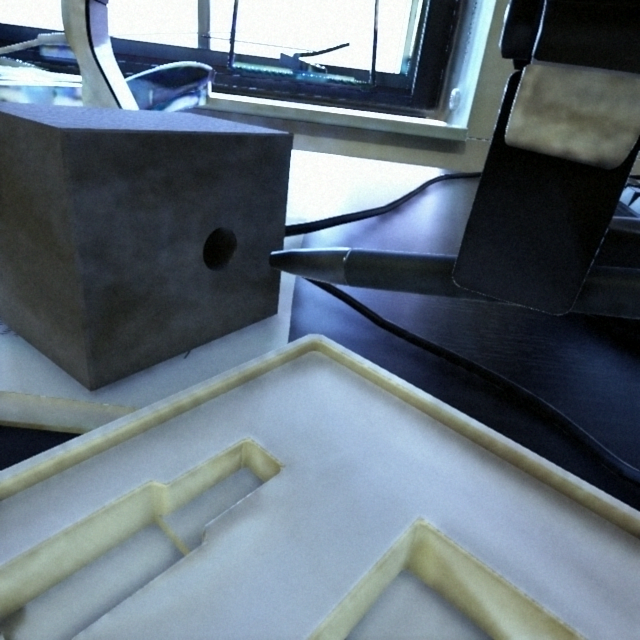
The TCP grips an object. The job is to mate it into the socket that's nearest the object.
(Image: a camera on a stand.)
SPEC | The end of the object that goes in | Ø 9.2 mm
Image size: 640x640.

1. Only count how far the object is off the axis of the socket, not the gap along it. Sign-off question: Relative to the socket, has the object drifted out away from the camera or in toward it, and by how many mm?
In toward the camera, 0.7 mm
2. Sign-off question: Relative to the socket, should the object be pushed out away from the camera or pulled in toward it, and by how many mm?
Out away from the camera, 0.7 mm
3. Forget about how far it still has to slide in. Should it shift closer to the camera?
No
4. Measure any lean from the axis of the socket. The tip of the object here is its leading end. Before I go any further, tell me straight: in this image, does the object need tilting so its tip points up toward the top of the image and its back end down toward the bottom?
Yes
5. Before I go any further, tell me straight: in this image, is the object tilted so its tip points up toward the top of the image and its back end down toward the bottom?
No
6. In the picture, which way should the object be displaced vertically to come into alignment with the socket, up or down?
Down
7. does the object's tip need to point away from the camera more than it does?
yes
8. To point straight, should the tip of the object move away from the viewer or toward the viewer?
away
